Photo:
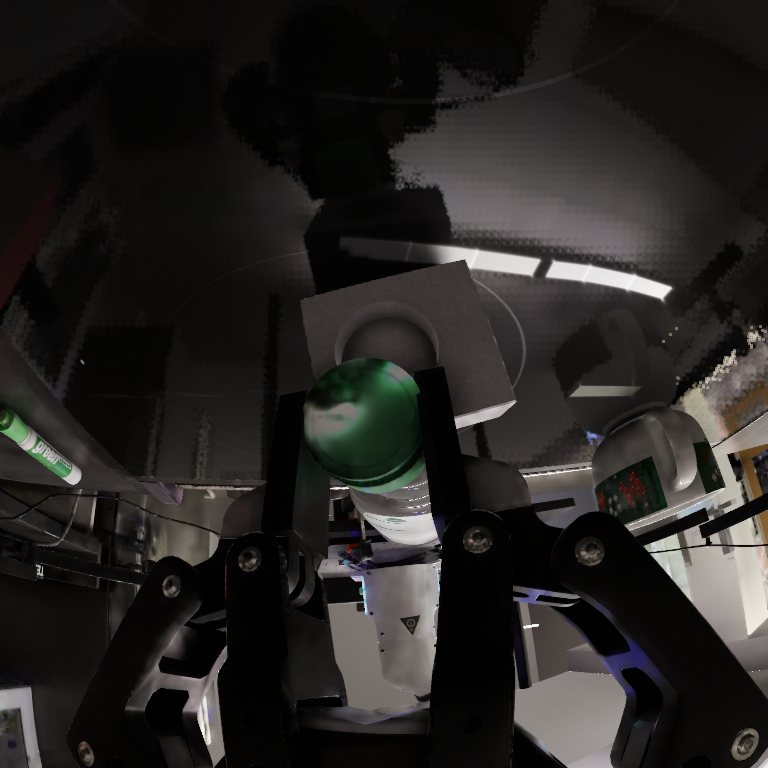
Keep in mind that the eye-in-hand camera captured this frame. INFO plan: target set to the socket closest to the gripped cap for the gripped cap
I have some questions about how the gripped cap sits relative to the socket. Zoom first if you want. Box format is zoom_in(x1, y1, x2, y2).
zoom_in(120, 260, 560, 700)
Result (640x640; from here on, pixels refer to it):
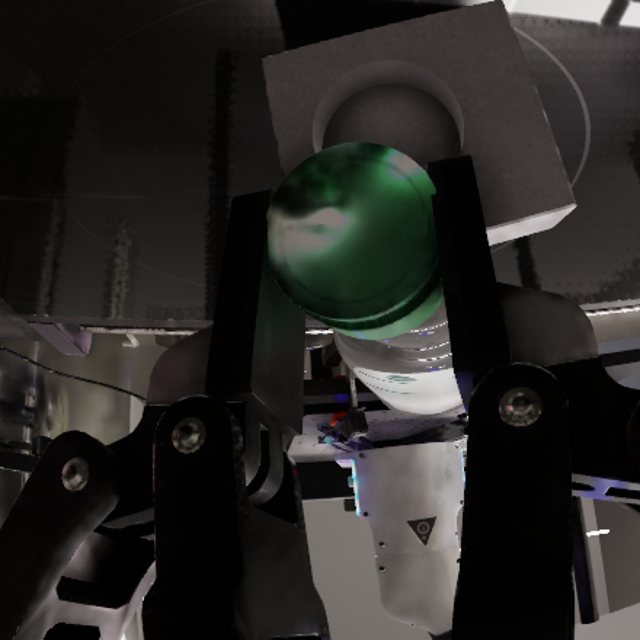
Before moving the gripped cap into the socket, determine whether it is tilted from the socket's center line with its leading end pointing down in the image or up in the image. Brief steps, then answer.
Leading end at (374, 259)
10 mm back along its center line: (362, 244)
If it were straight, that would be at (369, 251)
The difference has a component of 7.5 px up in the image
At about 5.77 px/mm, that's 7.5 / 5.77 = 1.3 mm
Its back end leans asin(1.3 / 10) = 7° that way, so its leading end points down in the image
=> down
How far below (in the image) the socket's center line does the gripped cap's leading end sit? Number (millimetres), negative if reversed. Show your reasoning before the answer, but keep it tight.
Leading end at (374, 259), socket at (387, 128)
Gap along the axis ≈ 4.5 mm
Pushed straight in, it lands at (376, 262)
Its miss has a component of 134.3 px down in the image
Scale that way ≈ 4.85 px/mm
Offset = 134.3 / 4.85 = 27.7 mm
=> 27.7
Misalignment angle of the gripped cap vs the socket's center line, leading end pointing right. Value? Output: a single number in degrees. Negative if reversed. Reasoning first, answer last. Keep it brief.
Leading end at (374, 259)
10 mm back along its center line: (362, 244)
If it were straight, that would be at (369, 251)
The difference has a component of 7.2 px left
At about 5.82 px/mm, that's 7.2 / 5.82 = 1.2 mm
Its back end leans asin(1.2 / 10) = 7° that way, so its leading end points right
=> 7
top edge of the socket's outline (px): (387, 59)
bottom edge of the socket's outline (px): (387, 202)
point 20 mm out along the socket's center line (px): (380, 88)
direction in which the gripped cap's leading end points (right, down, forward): [0.19, 0.38, 0.90]
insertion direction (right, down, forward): [0.07, 0.26, 0.96]
